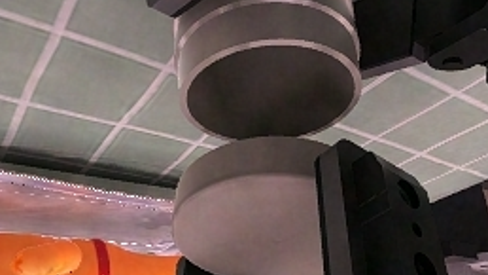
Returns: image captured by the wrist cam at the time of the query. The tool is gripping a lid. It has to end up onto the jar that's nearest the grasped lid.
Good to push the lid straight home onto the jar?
No. Tilt the lid's back end 5 degrees to the right and 15 degrees away from the viewer, pivoting on its leading end. Shift the lid 0.0013 m to the right and 0.0163 m toward the viewer. Then push it straight on.
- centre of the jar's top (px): (271, 101)
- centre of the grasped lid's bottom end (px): (276, 203)
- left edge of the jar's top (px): (180, 110)
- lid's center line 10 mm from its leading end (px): (276, 235)
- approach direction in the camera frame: [-0.09, -0.92, 0.38]
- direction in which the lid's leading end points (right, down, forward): [0.01, -0.80, 0.59]
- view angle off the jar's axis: 57 degrees
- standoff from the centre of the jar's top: 0.0215 m
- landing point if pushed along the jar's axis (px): (269, 133)
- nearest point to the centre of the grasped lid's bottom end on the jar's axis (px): (279, 179)
